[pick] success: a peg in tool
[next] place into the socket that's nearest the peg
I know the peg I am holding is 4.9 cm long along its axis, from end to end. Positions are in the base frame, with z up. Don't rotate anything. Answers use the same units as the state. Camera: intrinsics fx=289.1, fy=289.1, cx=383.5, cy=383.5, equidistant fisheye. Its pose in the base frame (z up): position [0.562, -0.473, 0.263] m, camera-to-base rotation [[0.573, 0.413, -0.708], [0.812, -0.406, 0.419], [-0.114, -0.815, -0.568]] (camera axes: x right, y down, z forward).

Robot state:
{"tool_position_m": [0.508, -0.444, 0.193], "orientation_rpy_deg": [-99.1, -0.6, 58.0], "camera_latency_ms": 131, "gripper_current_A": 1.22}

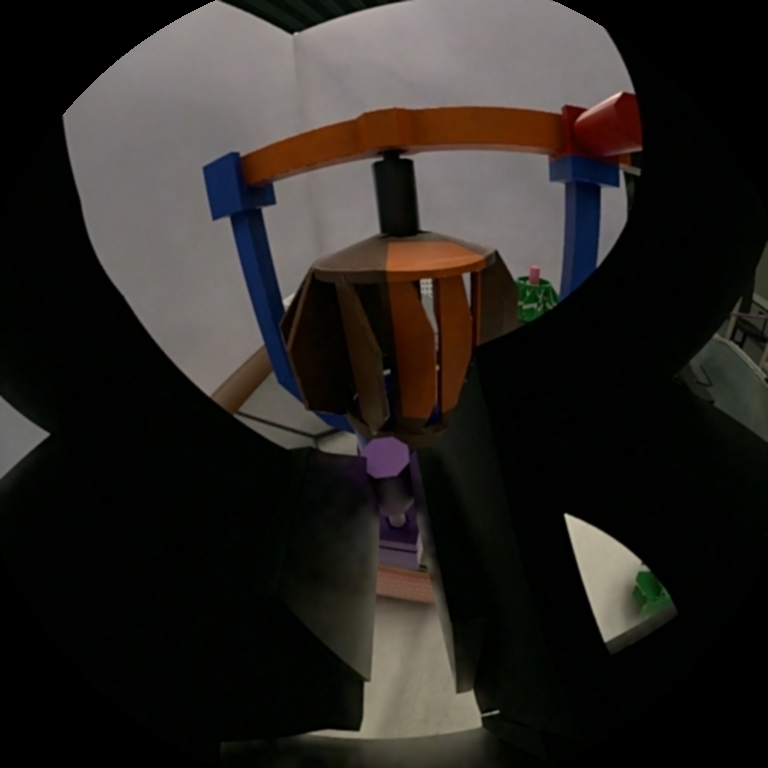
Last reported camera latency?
131 ms
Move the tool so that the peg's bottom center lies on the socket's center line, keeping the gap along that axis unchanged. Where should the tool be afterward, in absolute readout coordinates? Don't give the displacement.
[0.506, -0.443, 0.193]
